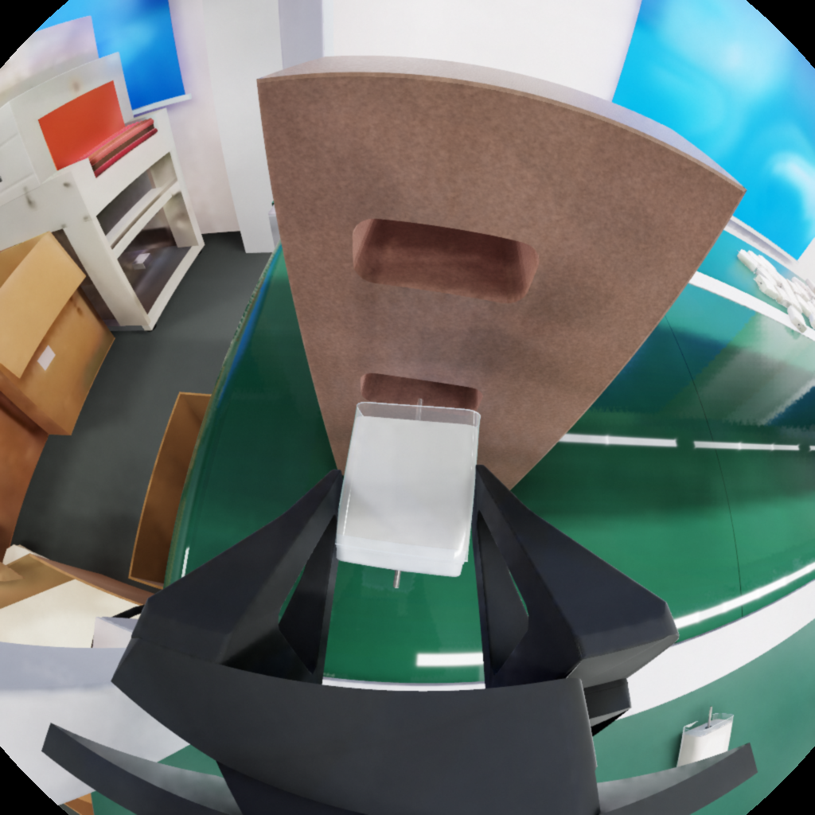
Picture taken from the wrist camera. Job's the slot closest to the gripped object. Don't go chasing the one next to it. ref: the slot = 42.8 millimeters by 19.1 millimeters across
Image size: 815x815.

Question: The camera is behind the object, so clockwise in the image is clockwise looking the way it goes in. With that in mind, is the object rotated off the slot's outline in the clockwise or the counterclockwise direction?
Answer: It's rotated off in the counterclockwise direction.

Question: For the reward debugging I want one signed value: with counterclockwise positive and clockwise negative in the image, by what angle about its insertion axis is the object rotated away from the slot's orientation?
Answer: 10°

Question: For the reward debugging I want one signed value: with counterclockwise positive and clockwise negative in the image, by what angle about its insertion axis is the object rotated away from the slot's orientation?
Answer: 10°

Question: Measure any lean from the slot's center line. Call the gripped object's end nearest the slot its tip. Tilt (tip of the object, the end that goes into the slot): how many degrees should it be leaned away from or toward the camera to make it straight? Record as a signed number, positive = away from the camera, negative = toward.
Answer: 9°

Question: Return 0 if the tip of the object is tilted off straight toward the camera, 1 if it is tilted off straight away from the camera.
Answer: 0

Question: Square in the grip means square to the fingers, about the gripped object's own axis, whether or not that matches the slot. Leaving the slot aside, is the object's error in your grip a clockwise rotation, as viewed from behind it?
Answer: No
